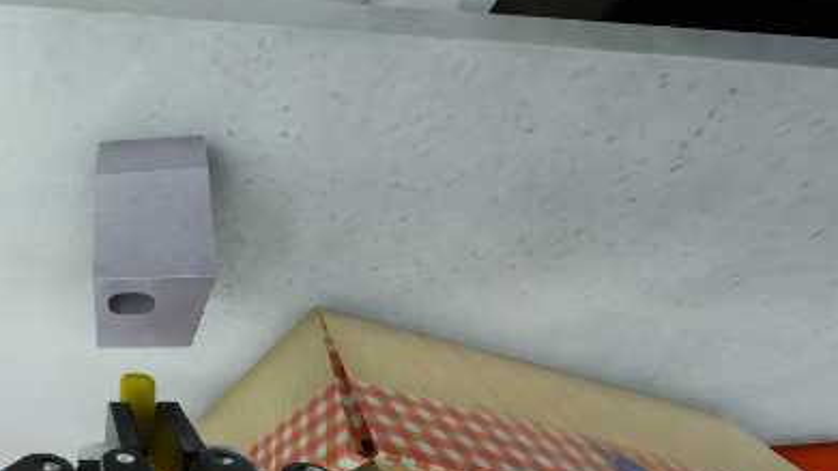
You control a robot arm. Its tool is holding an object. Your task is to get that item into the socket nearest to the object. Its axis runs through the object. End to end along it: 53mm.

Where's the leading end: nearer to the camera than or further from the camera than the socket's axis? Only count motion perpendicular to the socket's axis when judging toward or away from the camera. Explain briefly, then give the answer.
Leading end at (137, 376), socket at (130, 304)
Gap along the axis ≈ 25.9 mm
Pushed straight in, it lands at (136, 312)
Its miss has a component of 7.8 px further from the camera
Scale that way ≈ 1.33 px/mm
Offset = 7.8 / 1.33 = 5.9 mm
Answer: further
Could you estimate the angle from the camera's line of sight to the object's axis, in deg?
69°
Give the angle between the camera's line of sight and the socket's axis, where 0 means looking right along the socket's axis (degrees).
61°
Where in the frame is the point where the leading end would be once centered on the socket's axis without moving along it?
(131, 370)
